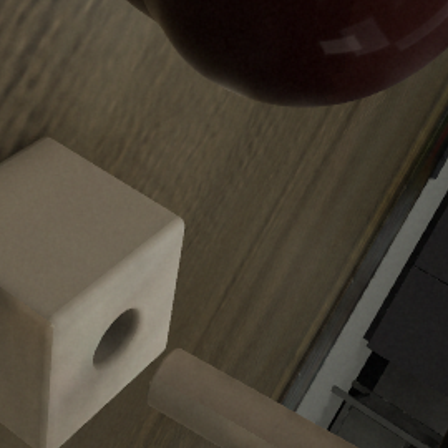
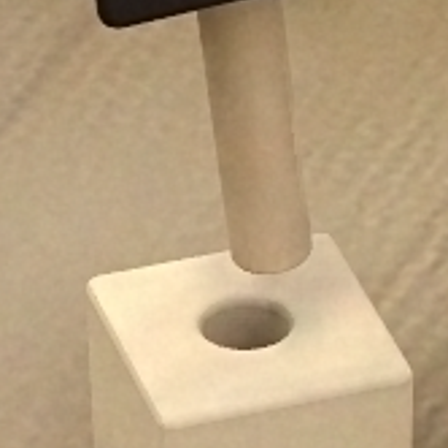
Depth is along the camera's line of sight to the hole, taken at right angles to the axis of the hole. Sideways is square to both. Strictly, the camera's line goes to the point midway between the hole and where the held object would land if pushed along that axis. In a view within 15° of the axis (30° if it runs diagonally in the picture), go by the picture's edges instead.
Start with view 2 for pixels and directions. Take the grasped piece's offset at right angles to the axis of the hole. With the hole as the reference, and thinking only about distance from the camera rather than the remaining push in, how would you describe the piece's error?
Closer to the camera than the target
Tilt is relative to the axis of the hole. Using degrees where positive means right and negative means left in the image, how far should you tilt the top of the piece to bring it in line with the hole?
5°
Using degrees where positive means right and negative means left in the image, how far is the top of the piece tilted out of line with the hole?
-5°
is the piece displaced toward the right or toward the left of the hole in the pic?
toward the right
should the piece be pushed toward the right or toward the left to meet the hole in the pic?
toward the left
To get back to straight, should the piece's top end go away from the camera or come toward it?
Away
